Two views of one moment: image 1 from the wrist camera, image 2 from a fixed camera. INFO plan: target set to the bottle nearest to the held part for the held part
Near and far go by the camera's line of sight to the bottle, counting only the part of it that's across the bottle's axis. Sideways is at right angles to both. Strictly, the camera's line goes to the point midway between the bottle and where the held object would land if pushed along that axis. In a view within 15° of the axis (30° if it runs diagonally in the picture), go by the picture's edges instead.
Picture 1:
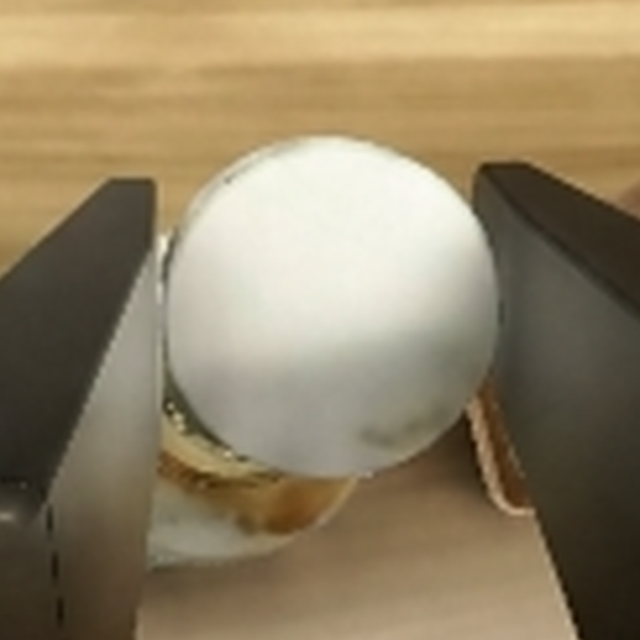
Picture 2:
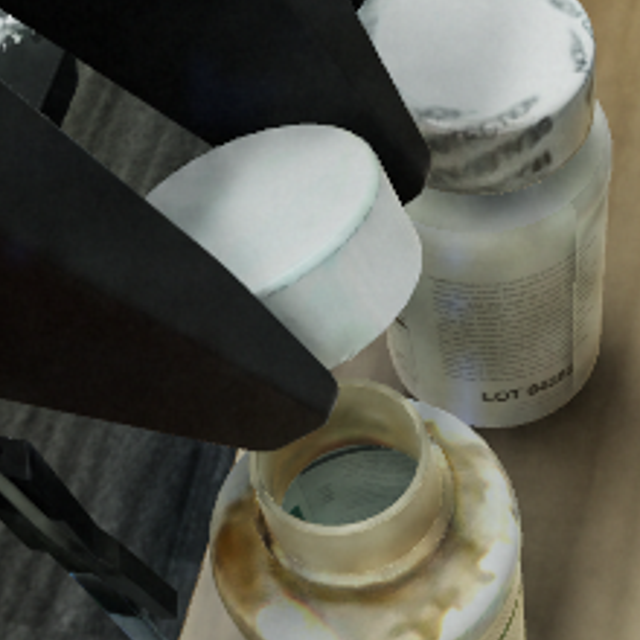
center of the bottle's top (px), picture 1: [251, 361]
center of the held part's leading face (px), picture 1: [320, 299]
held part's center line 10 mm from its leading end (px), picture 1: [332, 314]
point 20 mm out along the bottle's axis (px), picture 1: [294, 326]
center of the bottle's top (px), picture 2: [339, 452]
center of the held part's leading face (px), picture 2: [292, 298]
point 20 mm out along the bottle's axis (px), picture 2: [308, 359]
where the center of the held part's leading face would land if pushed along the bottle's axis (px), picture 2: [342, 451]
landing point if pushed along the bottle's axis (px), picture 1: [249, 358]

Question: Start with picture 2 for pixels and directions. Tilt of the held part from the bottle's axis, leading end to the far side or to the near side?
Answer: near side

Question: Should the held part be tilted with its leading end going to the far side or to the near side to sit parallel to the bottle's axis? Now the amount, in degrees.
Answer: 18.0° to the far side

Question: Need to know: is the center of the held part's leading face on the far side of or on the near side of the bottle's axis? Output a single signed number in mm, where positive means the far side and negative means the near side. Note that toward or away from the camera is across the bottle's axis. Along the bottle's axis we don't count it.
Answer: 0

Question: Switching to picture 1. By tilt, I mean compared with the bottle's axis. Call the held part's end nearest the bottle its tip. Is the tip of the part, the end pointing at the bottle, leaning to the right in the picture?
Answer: Yes

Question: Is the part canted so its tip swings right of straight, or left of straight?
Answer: Right
